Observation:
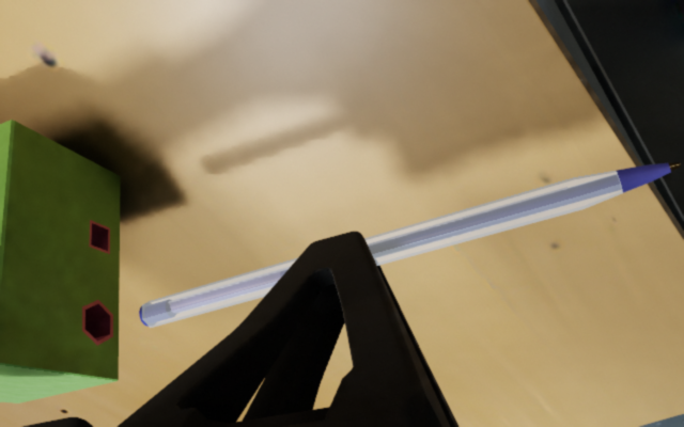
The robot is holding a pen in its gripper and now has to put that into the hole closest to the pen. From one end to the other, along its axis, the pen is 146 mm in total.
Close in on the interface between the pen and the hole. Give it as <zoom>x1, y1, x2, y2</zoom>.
<zoom>60, 237, 250, 427</zoom>
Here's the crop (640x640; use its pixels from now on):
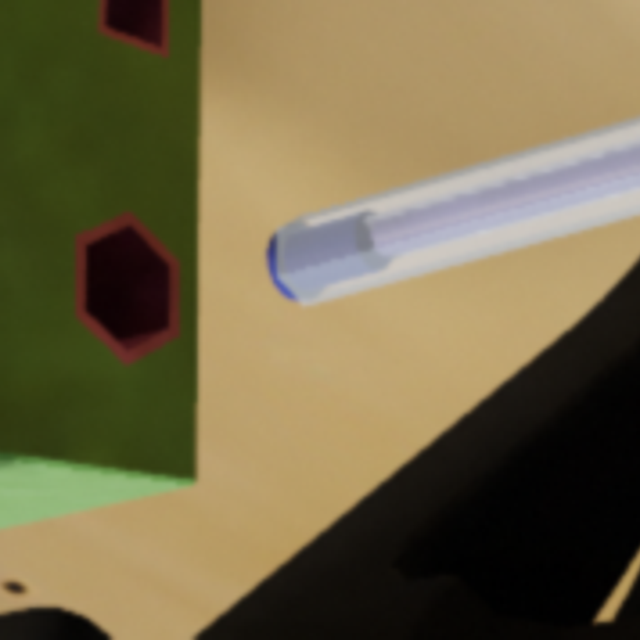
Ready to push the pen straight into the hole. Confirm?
Not yet. Move the pen 2 mm up in the image and 2 mm closer to the camera. Then slide it straight in.
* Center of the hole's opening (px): (128, 287)
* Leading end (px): (289, 269)
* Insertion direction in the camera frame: [-0.91, 0.26, 0.33]
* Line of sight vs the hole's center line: 49.1 degrees
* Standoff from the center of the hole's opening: 16 mm
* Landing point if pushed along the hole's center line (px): (147, 306)
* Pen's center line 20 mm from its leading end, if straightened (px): (482, 218)
